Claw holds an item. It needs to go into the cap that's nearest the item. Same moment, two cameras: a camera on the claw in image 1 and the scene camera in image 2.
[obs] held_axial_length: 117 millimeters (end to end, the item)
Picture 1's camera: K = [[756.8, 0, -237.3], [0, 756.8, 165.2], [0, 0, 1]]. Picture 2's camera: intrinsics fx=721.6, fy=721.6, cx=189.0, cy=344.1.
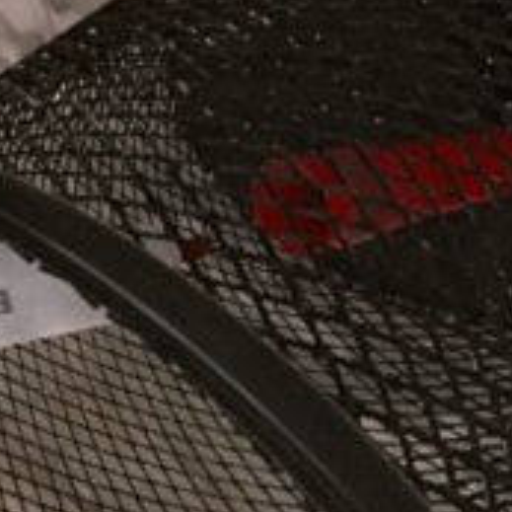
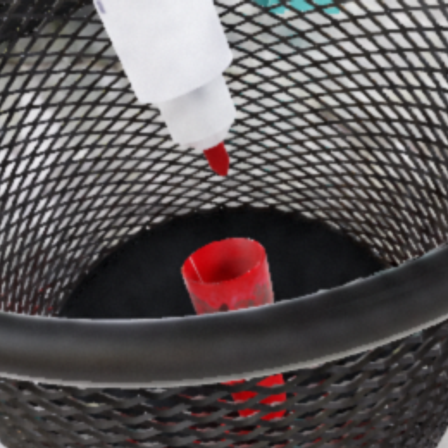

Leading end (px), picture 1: (213, 244)
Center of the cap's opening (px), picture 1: (289, 206)
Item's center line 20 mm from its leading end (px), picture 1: (63, 277)
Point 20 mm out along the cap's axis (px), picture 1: (158, 234)
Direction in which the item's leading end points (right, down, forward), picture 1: [0.97, -0.23, -0.03]
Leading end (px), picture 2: (225, 175)
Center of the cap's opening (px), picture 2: (222, 260)
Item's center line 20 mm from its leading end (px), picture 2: (170, 42)
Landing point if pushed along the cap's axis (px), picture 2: (247, 266)
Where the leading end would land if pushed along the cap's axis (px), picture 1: (321, 221)

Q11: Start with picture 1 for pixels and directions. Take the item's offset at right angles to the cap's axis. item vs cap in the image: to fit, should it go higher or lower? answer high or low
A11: high

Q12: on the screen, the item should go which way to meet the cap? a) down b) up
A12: b

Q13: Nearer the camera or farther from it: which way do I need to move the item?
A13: Farther from it.

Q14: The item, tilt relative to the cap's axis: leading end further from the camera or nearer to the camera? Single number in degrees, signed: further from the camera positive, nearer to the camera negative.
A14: -8

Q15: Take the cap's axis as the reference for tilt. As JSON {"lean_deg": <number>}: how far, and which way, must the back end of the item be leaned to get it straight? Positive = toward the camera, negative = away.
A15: {"lean_deg": 8}
